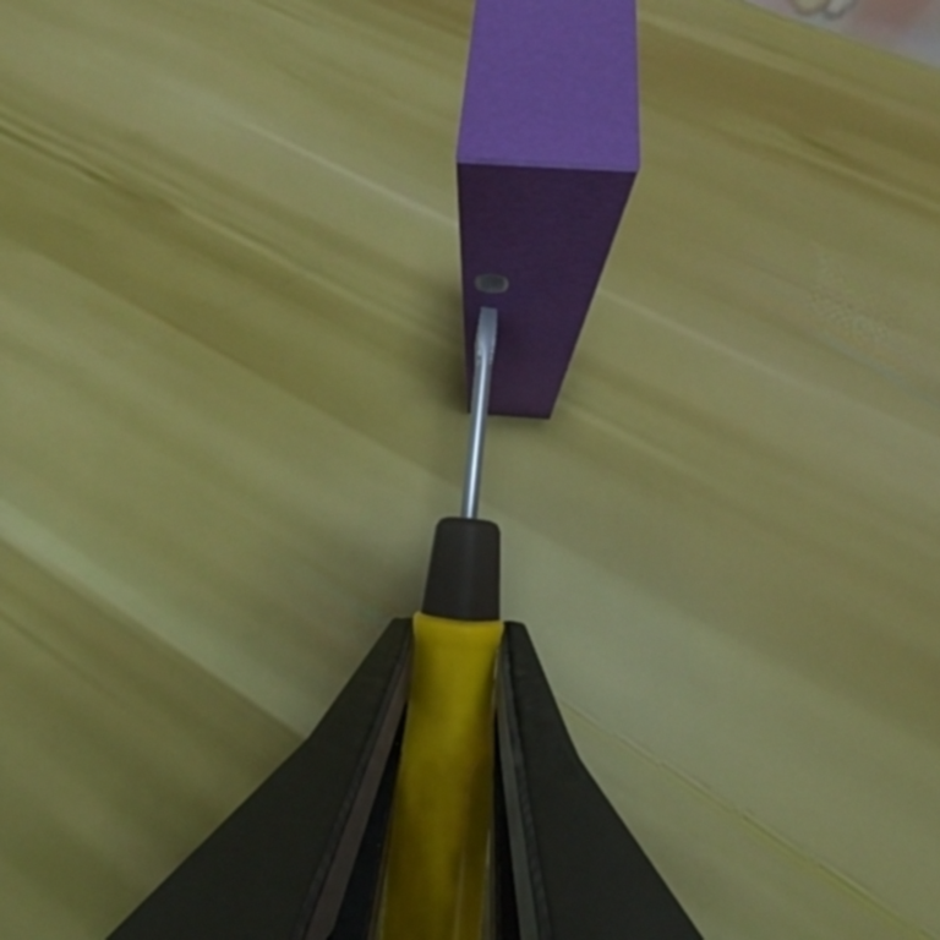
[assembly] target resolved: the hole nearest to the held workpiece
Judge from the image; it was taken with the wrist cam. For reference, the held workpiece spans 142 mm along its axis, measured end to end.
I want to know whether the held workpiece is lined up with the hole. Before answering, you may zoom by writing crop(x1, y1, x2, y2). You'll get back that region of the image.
crop(400, 200, 630, 430)
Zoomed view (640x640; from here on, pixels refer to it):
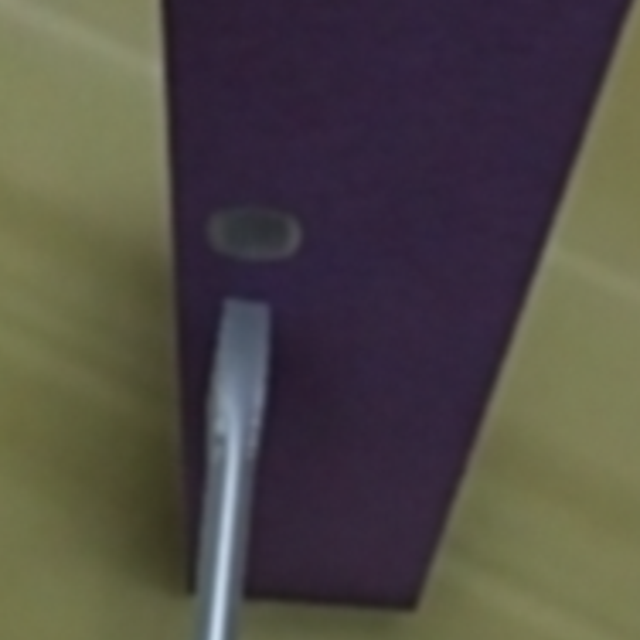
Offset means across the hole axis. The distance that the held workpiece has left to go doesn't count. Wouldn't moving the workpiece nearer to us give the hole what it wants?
Yes
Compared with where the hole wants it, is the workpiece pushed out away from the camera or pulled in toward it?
Pushed out
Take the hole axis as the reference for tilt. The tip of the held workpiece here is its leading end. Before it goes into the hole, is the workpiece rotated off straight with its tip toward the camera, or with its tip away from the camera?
It's rotated with its tip toward the camera.
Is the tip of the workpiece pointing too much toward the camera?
Yes
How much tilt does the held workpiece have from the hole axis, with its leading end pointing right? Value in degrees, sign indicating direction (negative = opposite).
0
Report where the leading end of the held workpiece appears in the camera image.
[247, 303]
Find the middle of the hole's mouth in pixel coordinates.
[253, 234]
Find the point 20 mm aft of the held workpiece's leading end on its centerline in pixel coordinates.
[223, 550]
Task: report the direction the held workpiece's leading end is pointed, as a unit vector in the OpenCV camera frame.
[0.10, -0.98, 0.16]
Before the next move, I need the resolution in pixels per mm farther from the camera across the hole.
9.4
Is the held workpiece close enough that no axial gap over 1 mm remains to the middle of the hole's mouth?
Yes
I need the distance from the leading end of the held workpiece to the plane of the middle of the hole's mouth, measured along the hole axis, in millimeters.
0.7 mm
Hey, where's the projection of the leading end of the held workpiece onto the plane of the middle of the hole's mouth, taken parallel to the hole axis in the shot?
[247, 296]
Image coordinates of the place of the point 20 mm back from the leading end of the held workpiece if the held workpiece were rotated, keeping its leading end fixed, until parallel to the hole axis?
[226, 535]
